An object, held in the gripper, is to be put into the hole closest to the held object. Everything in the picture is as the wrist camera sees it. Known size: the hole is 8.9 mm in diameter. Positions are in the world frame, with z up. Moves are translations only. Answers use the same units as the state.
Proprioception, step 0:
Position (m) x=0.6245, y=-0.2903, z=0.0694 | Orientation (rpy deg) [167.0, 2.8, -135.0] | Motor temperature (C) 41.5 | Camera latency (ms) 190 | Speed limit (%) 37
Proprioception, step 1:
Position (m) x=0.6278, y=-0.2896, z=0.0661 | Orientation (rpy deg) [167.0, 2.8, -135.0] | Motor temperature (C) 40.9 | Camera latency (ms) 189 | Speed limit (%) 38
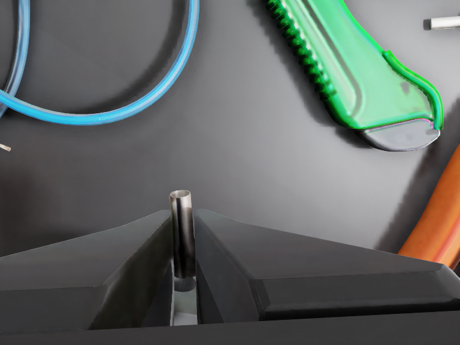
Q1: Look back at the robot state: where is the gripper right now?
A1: x=0.6278, y=-0.2896, z=0.0661
